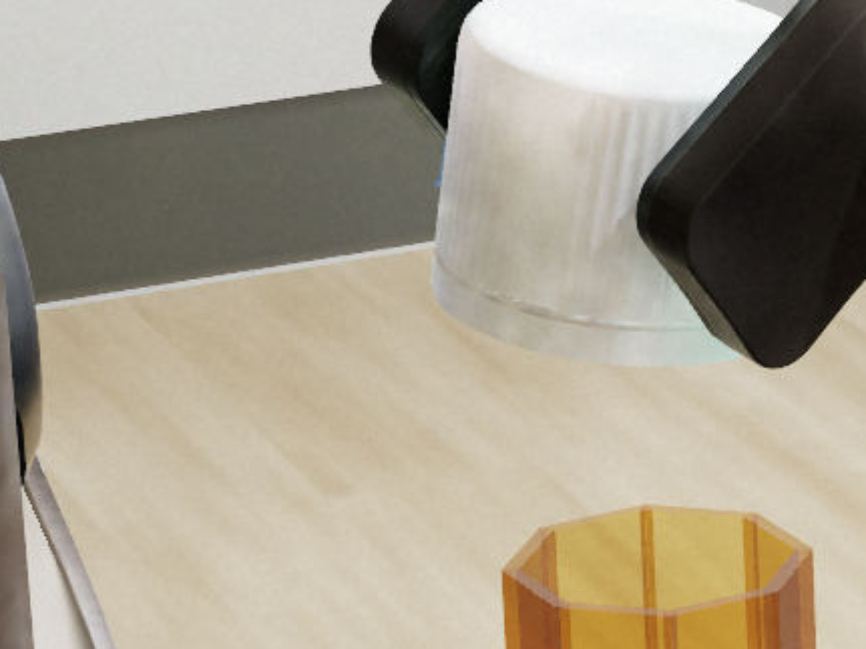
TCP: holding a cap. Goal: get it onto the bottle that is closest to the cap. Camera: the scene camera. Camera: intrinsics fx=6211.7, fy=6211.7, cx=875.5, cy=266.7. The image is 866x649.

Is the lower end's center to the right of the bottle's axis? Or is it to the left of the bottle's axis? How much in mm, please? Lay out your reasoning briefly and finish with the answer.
Lower end at (613, 300), bottle at (657, 558)
Gap along the axis ≈ 21.4 mm
Pushed straight on, it lands at (624, 531)
Its miss has a component of 31.6 px to the left
Scale that way ≈ 11.53 px/mm
Offset = 31.6 / 11.53 = 2.7 mm
Answer: 2.7 mm left
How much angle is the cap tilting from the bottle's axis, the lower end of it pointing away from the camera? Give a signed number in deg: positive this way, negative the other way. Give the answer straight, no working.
2
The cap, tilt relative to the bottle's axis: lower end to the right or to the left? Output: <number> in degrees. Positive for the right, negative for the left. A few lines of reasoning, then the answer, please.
Lower end at (613, 300)
20 mm back along its center line: (635, 81)
If it were straight, that would be at (603, 78)
The difference has a component of 31.4 px to the right
At about 11.75 px/mm, that's 31.4 / 11.75 = 2.7 mm
Its tail end leans asin(2.7 / 20) = 8° that way, so its lower end points to the left
Answer: -8
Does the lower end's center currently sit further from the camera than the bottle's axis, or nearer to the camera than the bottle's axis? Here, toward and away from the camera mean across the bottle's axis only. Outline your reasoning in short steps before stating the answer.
Lower end at (613, 300), bottle at (657, 558)
Gap along the axis ≈ 21.4 mm
Pushed straight on, it lands at (624, 531)
Its miss has a component of 28.6 px further from the camera
Scale that way ≈ 4.16 px/mm
Offset = 28.6 / 4.16 = 6.9 mm
Answer: Further
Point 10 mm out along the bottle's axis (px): (652, 450)
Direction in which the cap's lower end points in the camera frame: [-0.11, 0.93, 0.34]
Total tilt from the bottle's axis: 8°
